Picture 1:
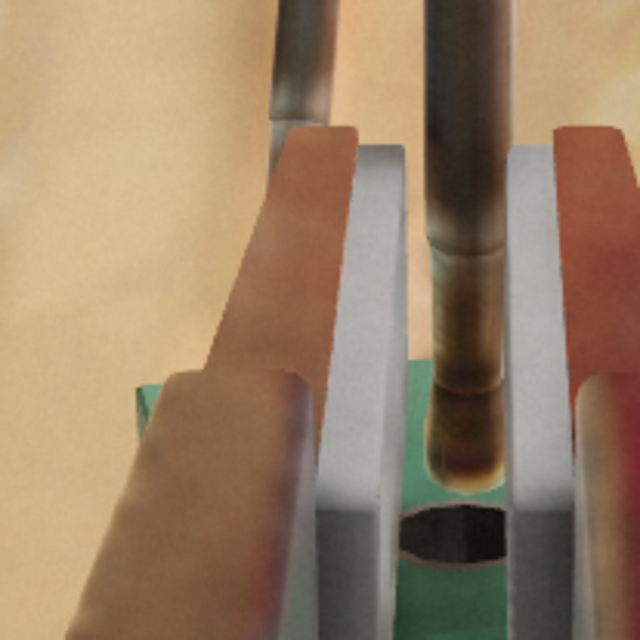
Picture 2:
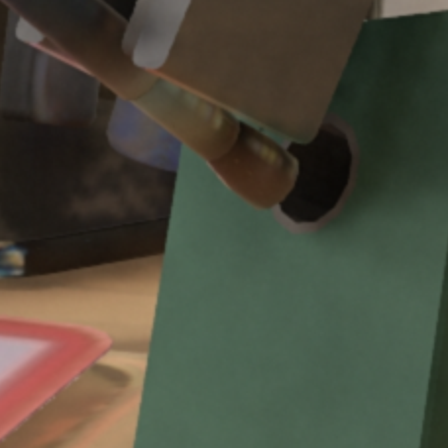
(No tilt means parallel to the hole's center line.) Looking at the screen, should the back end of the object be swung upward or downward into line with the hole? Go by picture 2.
downward
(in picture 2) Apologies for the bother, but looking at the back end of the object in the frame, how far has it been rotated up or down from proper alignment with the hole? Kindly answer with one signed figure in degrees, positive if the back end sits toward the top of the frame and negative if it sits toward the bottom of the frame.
+14°
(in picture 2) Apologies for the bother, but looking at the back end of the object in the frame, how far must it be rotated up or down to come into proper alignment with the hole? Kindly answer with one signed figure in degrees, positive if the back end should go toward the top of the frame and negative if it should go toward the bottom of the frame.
-14°
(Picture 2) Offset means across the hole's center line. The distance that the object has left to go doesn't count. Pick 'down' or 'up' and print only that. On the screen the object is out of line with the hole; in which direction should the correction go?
up
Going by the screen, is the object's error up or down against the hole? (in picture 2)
The error is down on the screen.
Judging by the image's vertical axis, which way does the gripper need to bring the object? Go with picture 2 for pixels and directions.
Up
